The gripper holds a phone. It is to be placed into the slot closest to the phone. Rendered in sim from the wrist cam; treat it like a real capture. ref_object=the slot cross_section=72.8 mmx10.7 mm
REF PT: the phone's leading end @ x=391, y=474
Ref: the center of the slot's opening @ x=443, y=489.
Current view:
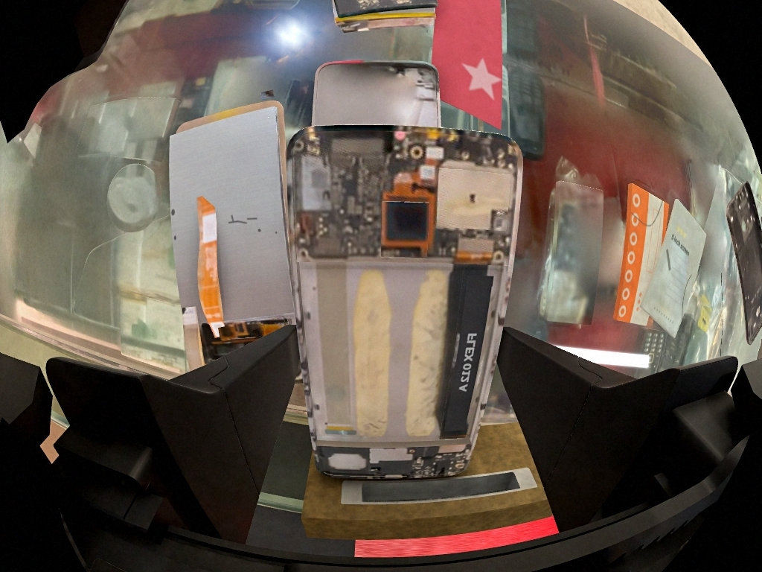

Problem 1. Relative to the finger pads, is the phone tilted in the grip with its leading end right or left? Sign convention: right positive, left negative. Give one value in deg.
+1
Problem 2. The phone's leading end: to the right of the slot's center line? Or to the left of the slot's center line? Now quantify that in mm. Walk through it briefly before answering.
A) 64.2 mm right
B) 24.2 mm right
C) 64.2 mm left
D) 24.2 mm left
Leading end at x=391, y=474, slot at x=443, y=489
Gap along the axis ≈ 2.3 mm
Pushed straight in, it lands at x=391, y=476
Its miss has a component of 52.9 px left
Scale that way ≈ 2.19 px/mm
Offset = 52.9 / 2.19 = 24.2 mm
Answer: D
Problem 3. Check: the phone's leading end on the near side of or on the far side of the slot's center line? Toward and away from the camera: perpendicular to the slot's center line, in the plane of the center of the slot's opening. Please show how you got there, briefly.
Leading end at x=391, y=474, slot at x=443, y=489
Gap along the axis ≈ 2.3 mm
Pushed straight in, it lands at x=391, y=476
Its miss has a component of 5.8 px to the far side
Scale that way ≈ 1.68 px/mm
Offset = 5.8 / 1.68 = 3.5 mm
Answer: Far side
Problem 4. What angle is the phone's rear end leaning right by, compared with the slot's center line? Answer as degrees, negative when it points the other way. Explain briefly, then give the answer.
Leading end at x=391, y=474
50 mm back along its center line: x=396, y=391
If it were straight, that would be at x=397, y=391
The difference has a component of 0.7 px left
At about 2.71 px/mm, that's 0.7 / 2.71 = 0.3 mm
Its rear end leans asin(0.3 / 50) = 0° that way
Answer: 0
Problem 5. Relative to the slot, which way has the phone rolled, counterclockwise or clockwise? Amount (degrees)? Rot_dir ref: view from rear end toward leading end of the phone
1° clockwise
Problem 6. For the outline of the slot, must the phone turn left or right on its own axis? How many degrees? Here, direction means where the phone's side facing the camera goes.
1° right
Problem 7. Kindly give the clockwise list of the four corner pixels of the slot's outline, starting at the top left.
x=361, y=483, x=513, y=471, x=520, y=488, x=361, y=502
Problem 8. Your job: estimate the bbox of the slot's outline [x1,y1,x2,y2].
[361, 471, 520, 502]
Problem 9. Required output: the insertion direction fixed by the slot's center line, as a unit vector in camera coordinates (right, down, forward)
[-0.02, 0.94, 0.34]
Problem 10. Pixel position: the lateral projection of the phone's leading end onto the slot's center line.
x=443, y=486
